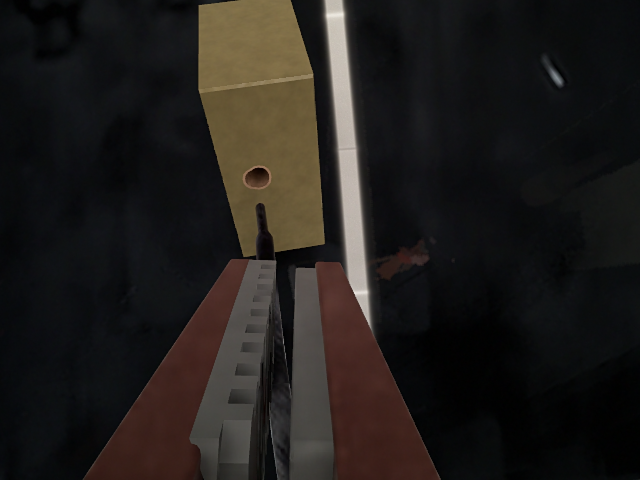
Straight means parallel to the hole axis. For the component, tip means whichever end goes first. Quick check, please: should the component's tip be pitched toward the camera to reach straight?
Yes
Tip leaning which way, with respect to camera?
Away from the camera.
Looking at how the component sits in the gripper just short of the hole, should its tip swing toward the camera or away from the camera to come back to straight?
Its tip should swing 2° toward the camera.
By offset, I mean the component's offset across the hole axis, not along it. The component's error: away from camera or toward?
Away from the camera.
